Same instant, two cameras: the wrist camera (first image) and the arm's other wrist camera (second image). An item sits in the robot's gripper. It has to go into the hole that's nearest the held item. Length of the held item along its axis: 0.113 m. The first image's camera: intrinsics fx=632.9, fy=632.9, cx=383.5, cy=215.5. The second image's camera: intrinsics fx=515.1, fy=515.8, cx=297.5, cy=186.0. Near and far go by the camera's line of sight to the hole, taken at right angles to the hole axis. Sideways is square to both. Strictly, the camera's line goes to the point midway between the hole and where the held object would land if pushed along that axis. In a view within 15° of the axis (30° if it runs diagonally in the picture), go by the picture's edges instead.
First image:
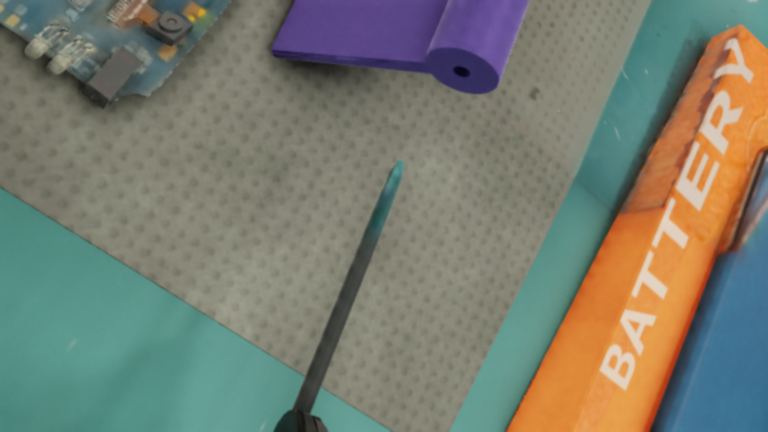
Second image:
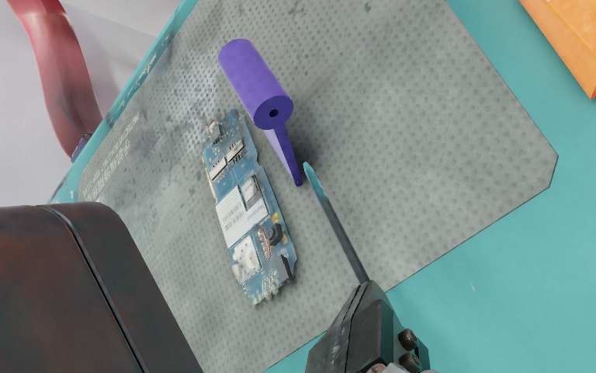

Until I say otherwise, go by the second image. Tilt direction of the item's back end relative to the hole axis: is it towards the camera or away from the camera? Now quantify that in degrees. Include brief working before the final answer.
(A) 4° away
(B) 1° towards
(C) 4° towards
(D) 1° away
If it were straight, the item would be seen about 55° from end-on
It's seen about 51° from end-on
Its back end leans 55 - 51 = 4° towards the camera, so its leading end points away from the camera
So: C

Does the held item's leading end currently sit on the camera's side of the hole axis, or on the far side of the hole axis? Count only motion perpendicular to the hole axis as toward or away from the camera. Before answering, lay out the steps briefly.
The second image: leading end at (305, 163), hole at (273, 113)
The first image: leading end at (400, 162), hole at (461, 71)
Let g be the gap along the axis, d the offset away from the second image's camera, and s the offset to the right in the second image
s ≈ -0.4 mm
In the second image it looks 24.7 mm out along the axis: 0.75 g + 0.66 d = 24.7
In the first image it looks -5.8 mm across the axis (right is positive): -0.79 d + 0.61 s = -5.8
Solving: g = 26.7 mm, d = 7.0 mm
So: far side

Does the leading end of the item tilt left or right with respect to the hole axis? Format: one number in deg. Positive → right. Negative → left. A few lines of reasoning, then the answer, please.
Leading end at (305, 163)
50 mm back along its center line: (353, 259)
If it were straight, that would be at (365, 257)
The difference has a component of 10.9 px left
At about 2.74 px/mm, that's 10.9 / 2.74 = 4.0 mm
Its back end leans asin(4.0 / 50) = 5° that way, so its leading end points right
So: +5

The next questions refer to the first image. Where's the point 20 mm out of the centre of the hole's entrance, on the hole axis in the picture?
(434, 140)

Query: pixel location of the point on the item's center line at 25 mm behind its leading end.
(363, 253)

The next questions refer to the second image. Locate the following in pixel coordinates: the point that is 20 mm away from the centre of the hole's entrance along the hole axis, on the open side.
(293, 143)

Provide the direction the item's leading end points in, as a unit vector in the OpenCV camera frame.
[-0.34, -0.72, 0.61]

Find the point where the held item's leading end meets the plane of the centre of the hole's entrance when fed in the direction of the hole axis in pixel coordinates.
(278, 122)

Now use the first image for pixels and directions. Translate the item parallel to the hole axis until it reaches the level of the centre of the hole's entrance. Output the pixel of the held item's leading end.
(437, 71)

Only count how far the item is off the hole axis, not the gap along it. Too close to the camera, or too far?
Too far.

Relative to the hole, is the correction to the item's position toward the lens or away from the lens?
Toward the lens
